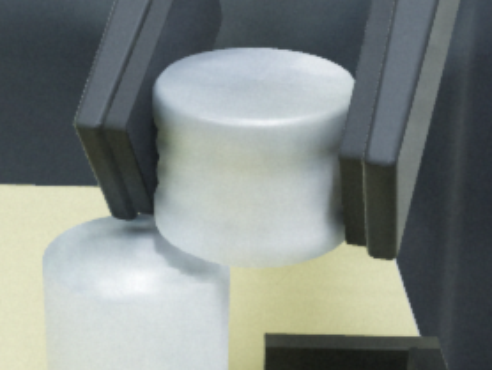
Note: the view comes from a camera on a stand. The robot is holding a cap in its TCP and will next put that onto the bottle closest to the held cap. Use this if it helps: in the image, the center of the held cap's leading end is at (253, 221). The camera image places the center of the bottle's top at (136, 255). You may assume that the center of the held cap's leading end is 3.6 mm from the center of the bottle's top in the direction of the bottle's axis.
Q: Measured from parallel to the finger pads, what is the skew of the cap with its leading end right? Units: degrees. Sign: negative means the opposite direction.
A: 0
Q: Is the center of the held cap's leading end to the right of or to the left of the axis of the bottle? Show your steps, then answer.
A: Leading end at (253, 221), bottle at (136, 255)
Gap along the axis ≈ 3.6 mm
Pushed straight on, it lands at (252, 243)
Its miss has a component of 115.4 px right
Scale that way ≈ 6.84 px/mm
Offset = 115.4 / 6.84 = 16.9 mm
Answer: right
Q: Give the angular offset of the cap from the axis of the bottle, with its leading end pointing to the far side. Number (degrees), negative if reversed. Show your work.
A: If it were straight, the cap would be seen about 63° from end-on
It's seen about 61° from end-on
Its top leans 63 - 61 = 2° to the near side, so its leading end points to the far side
Answer: +2
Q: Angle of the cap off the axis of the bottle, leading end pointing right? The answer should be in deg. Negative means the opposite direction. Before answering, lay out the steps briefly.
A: Leading end at (253, 221)
20 mm back along its center line: (256, 94)
If it were straight, that would be at (257, 93)
The difference has a component of 1.1 px left
At about 7.14 px/mm, that's 1.1 / 7.14 = 0.2 mm
Its top leans asin(0.2 / 20) = 1° that way, so its leading end points right
Answer: +1
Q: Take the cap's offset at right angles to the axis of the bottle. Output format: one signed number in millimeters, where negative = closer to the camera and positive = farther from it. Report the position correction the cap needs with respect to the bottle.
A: -4.0
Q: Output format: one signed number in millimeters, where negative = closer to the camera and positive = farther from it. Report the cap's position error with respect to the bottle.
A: 4.0
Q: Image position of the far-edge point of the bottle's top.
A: (142, 213)
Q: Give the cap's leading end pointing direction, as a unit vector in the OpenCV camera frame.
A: [0.00, 0.93, 0.36]
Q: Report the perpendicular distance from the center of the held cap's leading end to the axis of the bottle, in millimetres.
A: 17.3 mm
